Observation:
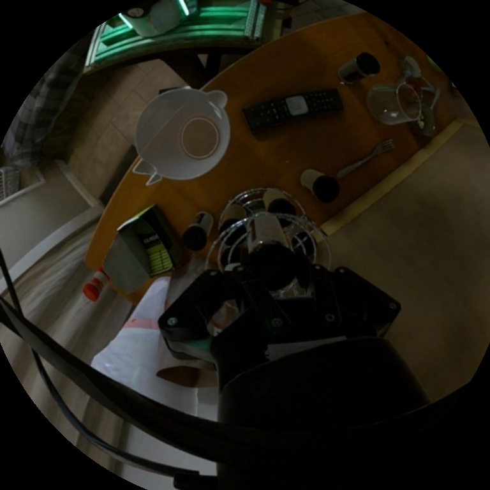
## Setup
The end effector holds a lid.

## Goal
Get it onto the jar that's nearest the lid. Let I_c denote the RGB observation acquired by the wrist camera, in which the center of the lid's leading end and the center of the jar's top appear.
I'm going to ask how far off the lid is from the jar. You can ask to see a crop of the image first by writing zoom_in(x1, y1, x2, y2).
zoom_in(220, 200, 320, 300)
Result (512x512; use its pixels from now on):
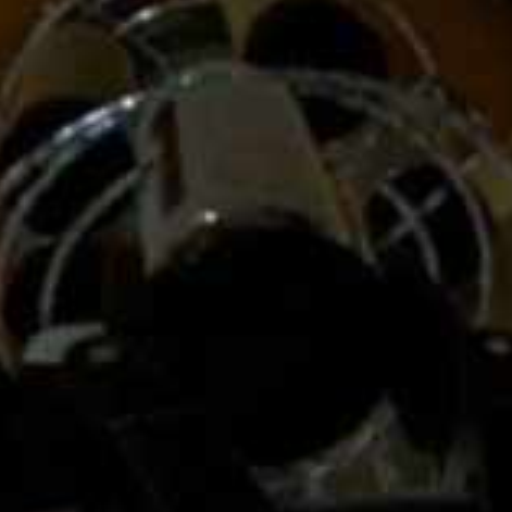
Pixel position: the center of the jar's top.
[254, 301]
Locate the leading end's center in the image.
[261, 327]
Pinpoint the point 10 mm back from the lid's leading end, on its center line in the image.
[269, 350]
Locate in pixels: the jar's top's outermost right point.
[363, 278]
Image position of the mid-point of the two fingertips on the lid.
[256, 292]
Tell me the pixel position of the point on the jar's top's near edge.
[234, 206]
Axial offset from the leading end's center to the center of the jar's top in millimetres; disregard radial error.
8 mm
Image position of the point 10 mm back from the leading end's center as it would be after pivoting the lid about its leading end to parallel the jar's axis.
[268, 362]
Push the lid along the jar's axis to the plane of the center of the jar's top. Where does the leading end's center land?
[256, 302]
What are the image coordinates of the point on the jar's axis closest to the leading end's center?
[259, 326]
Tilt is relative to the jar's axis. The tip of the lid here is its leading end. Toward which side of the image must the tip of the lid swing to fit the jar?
Right
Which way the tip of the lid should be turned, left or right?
It should be turned to the right.
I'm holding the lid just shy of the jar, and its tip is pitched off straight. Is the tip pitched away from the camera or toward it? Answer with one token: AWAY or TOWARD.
AWAY
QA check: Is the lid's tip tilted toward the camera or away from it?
The tip is tilted 13.8° away from the camera.
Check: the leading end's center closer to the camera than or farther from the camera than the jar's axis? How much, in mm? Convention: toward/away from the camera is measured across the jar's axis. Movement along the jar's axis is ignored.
0 mm
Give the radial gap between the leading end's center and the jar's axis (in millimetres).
1
